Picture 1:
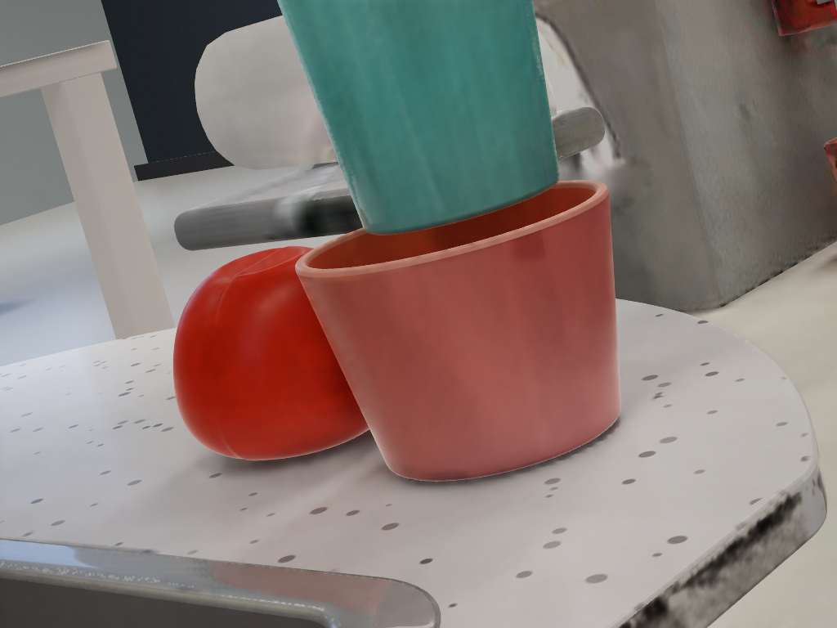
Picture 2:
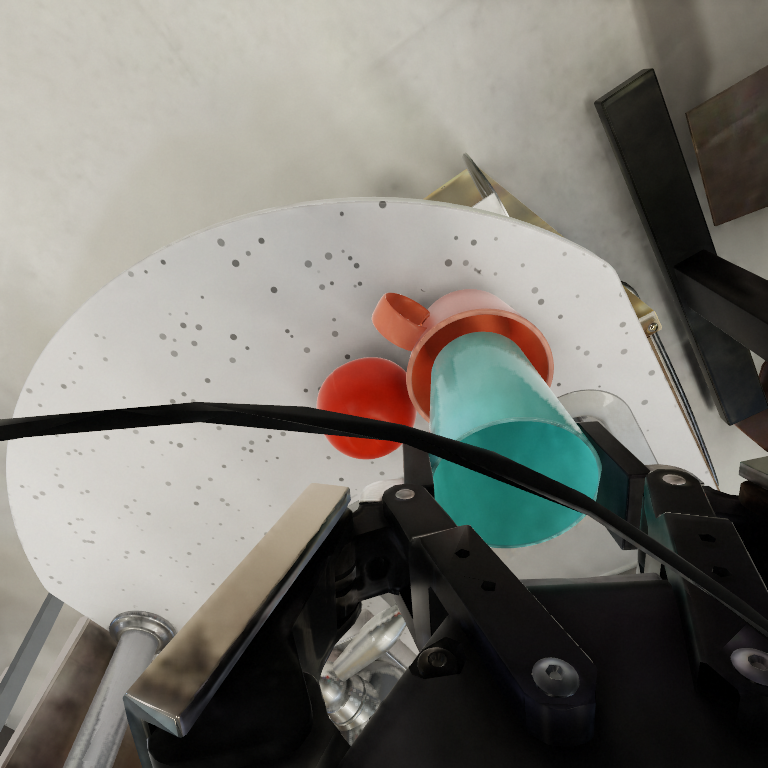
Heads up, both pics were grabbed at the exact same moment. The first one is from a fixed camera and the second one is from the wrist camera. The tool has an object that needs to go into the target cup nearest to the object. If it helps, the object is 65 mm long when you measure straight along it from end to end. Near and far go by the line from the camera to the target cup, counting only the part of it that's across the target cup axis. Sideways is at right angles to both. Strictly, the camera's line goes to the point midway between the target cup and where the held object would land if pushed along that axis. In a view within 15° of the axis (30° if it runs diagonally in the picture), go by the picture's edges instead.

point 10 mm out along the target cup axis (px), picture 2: (483, 391)
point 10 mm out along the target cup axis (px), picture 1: (436, 169)
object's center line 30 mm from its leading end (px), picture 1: (419, 45)
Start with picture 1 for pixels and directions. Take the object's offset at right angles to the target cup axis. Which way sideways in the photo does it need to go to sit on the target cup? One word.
left
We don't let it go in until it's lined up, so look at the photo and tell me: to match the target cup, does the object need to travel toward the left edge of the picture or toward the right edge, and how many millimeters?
Toward the left edge, 3.1 mm
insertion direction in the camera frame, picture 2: [0.00, -0.51, 0.86]
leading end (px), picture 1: (463, 206)
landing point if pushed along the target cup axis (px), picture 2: (477, 370)
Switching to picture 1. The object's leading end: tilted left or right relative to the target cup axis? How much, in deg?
right, 1 degree
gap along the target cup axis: 2.0 mm
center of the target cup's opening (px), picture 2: (479, 378)
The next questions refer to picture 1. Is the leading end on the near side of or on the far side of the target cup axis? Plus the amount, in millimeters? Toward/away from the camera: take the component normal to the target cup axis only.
far side, 1.9 mm
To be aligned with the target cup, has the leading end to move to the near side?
yes
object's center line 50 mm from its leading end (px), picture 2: (502, 454)
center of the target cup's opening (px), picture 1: (449, 223)
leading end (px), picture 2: (478, 373)
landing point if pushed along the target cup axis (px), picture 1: (465, 217)
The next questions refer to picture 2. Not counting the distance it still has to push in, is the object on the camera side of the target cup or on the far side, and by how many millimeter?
On the camera side, 3.6 mm.
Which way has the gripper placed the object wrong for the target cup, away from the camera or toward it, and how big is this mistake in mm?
Toward the camera, 3.6 mm.
